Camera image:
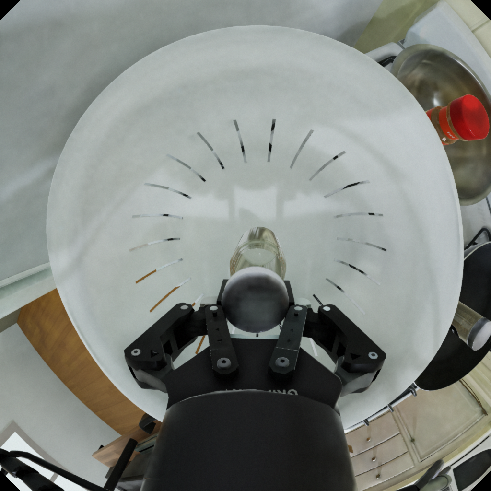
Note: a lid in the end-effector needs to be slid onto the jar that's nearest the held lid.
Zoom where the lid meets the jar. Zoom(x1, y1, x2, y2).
zoom(180, 220, 350, 390)
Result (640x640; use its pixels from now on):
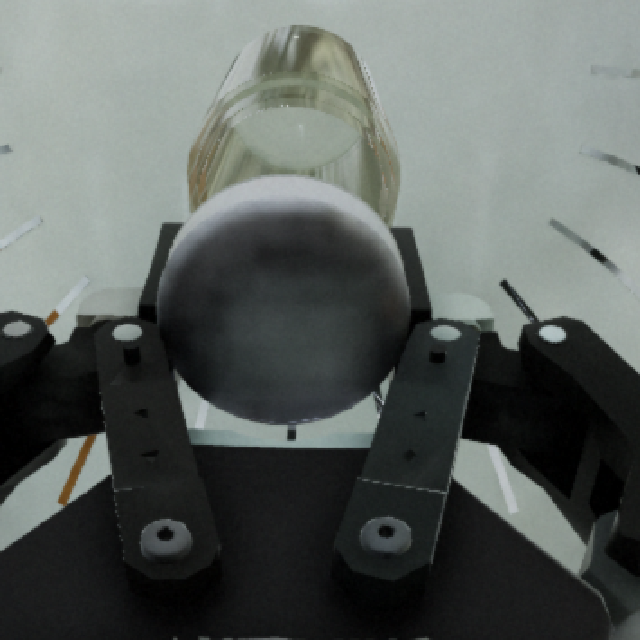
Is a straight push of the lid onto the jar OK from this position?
No. Shift the lid 16.2 mm toward the viewer. Then guide it straight on.
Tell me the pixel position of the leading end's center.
(284, 288)
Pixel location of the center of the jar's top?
(292, 200)
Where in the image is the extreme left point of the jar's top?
(187, 193)
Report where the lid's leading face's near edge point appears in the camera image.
(292, 172)
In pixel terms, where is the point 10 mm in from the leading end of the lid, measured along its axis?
(283, 310)
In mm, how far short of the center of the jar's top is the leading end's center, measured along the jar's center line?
3.5 mm
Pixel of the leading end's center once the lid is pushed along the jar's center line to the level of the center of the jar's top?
(285, 280)
